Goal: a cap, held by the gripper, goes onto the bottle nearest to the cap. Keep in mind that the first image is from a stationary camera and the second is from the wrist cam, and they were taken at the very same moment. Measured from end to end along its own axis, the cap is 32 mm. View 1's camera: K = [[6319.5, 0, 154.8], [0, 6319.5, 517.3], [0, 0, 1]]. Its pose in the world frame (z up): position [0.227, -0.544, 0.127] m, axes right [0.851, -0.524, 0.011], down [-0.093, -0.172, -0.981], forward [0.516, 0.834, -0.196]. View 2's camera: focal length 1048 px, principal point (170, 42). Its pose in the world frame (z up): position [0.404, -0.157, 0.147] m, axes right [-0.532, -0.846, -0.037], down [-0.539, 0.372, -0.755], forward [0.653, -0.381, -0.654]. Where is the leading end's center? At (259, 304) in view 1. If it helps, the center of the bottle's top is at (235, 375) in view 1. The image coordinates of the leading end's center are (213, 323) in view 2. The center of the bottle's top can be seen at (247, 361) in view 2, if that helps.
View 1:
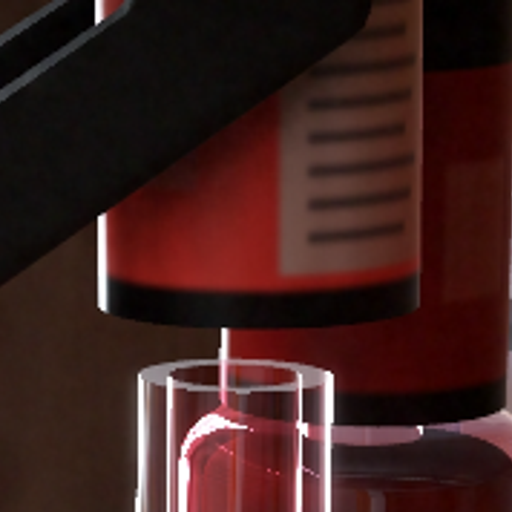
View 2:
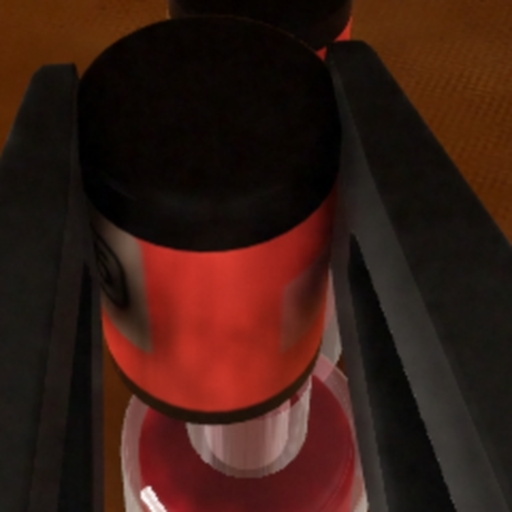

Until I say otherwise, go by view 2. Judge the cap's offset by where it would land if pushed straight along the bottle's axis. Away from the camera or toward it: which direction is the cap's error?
Away from the camera.
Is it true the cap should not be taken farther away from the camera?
Yes
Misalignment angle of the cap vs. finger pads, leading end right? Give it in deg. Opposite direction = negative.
-0.3
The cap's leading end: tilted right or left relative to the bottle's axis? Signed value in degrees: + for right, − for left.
0.5
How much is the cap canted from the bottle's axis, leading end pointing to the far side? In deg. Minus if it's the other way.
1.0
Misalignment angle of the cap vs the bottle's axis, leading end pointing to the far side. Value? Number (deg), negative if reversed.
1.0
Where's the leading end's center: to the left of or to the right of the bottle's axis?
Left
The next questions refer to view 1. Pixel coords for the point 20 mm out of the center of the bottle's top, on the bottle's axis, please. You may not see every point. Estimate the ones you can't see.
(239, 79)
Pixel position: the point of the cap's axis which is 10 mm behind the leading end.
(259, 157)
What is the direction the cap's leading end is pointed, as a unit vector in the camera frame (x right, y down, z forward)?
[0.01, 0.98, 0.19]
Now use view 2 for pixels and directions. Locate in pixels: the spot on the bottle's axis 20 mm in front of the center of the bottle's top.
(250, 235)
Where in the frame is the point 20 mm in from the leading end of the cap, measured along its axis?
(208, 193)
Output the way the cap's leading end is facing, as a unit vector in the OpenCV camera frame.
[0.05, 0.74, 0.67]
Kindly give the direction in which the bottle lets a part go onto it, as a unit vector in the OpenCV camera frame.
[0.04, 0.76, 0.65]
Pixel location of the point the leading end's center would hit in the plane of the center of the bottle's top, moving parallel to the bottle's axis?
(213, 348)
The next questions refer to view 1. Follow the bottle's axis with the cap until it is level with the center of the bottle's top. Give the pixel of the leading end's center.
(258, 367)
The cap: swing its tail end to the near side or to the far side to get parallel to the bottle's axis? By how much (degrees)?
0.5° to the near side
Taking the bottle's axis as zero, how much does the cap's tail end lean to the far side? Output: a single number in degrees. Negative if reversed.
0.5
